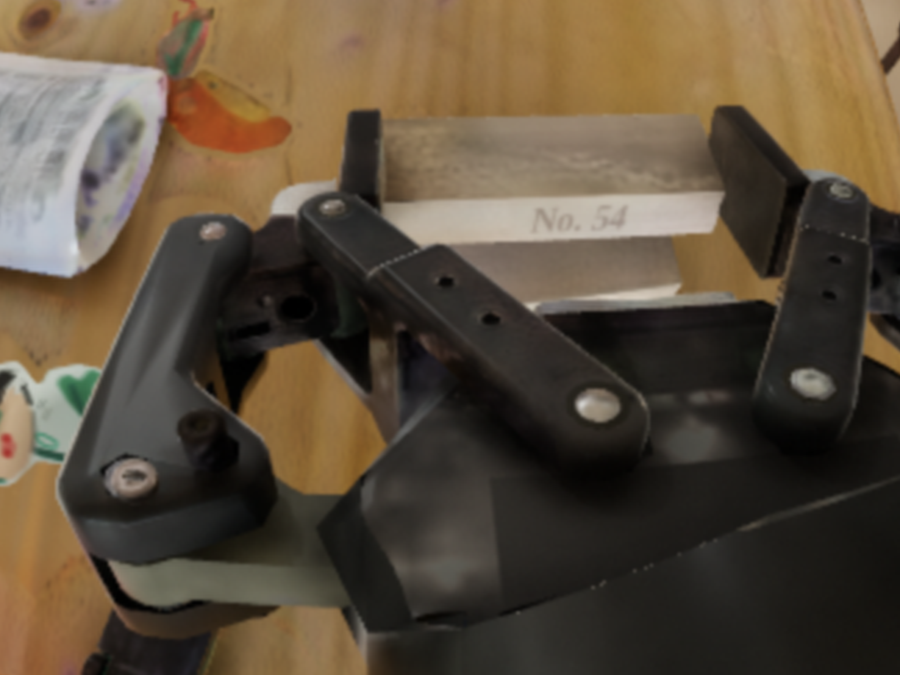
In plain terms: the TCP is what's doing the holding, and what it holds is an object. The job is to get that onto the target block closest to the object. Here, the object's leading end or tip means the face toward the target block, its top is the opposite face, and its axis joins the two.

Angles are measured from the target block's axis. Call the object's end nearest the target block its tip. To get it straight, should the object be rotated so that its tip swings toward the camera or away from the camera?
Away from the camera

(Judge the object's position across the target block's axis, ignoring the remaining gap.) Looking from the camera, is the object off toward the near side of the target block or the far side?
Far side

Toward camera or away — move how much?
7.9 mm toward the camera.

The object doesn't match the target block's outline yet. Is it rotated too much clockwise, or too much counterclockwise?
It's rotated too much clockwise.

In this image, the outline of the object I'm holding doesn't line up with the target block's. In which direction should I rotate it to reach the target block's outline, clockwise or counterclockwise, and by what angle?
Counterclockwise, 3°.

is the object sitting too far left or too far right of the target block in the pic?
too far right

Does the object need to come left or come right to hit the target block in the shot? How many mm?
Left, 1.1 mm

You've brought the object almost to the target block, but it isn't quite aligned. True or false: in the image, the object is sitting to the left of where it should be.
False
